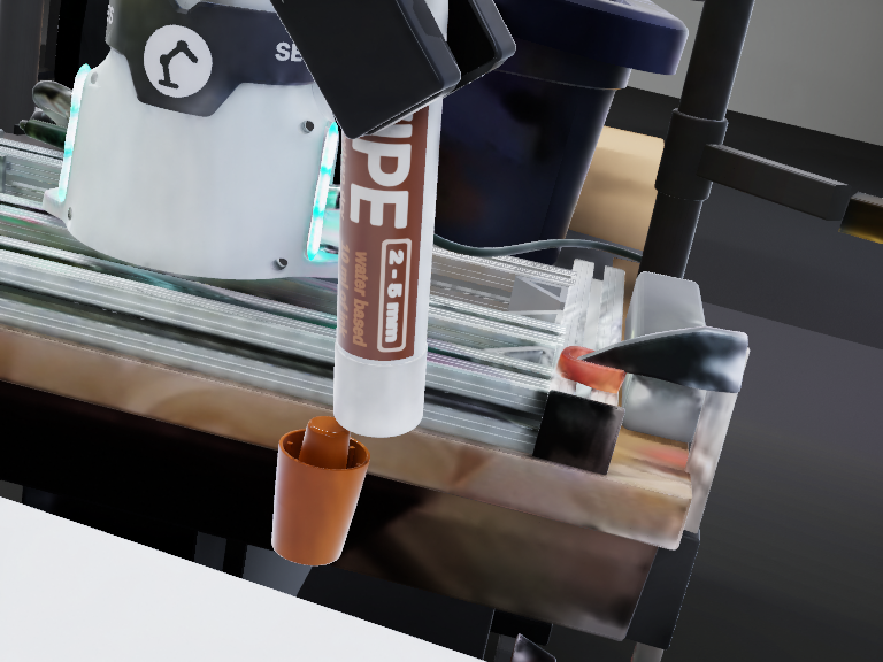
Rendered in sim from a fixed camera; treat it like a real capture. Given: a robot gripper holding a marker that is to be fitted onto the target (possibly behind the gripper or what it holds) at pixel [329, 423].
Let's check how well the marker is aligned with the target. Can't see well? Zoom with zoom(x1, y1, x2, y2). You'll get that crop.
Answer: zoom(250, 270, 470, 490)
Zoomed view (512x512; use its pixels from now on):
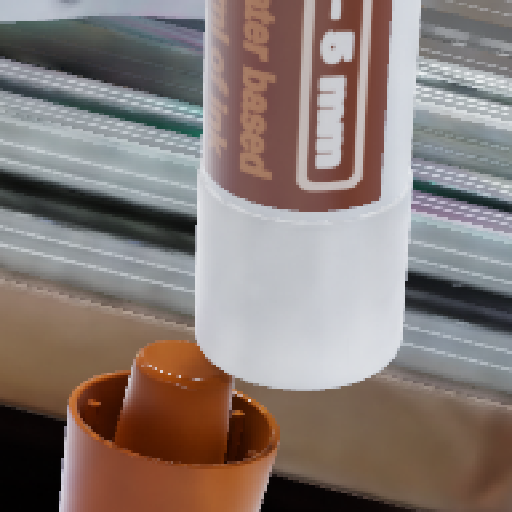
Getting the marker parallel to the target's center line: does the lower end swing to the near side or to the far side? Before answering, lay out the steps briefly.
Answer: If it were straight, the marker would be seen about 67° from end-on
It's seen about 58° from end-on
Its back end leans 67 - 58 = 9° to the near side, so its lower end points to the far side
Answer: near side
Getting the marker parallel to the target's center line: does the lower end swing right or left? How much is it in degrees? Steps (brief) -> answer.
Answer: Lower end at (298, 334)
20 mm back along its center line: (307, 129)
If it were straight, that would be at (341, 117)
The difference has a component of 31.1 px left
At about 12.01 px/mm, that's 31.1 / 12.01 = 2.6 mm
Its back end leans asin(2.6 / 20) = 7° that way, so its lower end points right
Answer: 7° left
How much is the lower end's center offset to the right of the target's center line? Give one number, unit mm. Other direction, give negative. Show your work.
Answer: Lower end at (298, 334), target at (186, 358)
Gap along the axis ≈ 4.4 mm
Pushed straight on, it lands at (289, 380)
Its miss has a component of 105.0 px right
Scale that way ≈ 11.56 px/mm
Offset = 105.0 / 11.56 = 9.1 mm
Answer: 9.1
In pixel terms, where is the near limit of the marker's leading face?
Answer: (291, 391)
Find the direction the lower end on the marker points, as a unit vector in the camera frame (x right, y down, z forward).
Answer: [-0.06, 0.88, 0.48]
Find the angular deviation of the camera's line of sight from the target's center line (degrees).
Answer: 66
